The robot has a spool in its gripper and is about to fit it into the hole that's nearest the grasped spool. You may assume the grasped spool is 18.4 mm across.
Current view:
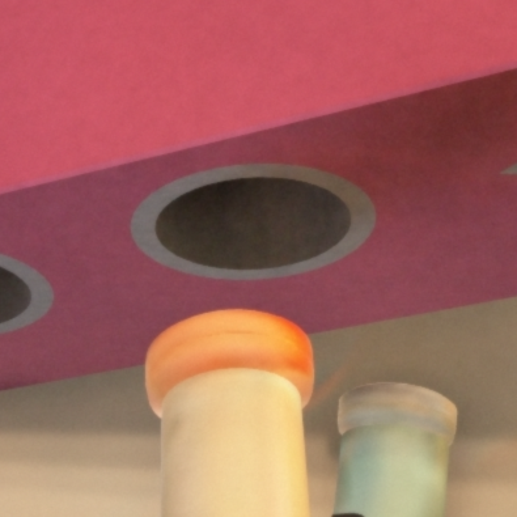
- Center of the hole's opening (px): (253, 226)
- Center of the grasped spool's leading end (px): (228, 351)
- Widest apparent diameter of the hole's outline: 196 px
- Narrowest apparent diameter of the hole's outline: 92 px
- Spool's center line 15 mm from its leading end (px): (233, 476)
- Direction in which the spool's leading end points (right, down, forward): [-0.03, -0.72, 0.69]
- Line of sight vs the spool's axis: 56°
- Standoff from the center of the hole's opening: 18.8 mm
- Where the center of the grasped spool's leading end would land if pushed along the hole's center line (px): (224, 202)
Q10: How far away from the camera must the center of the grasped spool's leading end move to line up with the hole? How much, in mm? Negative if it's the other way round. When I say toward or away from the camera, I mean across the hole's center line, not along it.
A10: 6.3
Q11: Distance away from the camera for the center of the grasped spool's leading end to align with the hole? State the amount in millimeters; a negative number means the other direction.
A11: 6.3
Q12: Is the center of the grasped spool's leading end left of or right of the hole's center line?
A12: Left
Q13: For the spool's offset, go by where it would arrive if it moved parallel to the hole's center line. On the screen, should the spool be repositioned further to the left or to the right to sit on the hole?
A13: It should be repositioned further to the right.
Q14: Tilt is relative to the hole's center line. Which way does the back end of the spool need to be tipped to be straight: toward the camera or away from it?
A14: The back end needs to be tipped away from the camera.
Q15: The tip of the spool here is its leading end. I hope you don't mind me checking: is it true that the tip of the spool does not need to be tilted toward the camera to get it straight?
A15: No
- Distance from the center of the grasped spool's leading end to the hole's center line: 7.1 mm
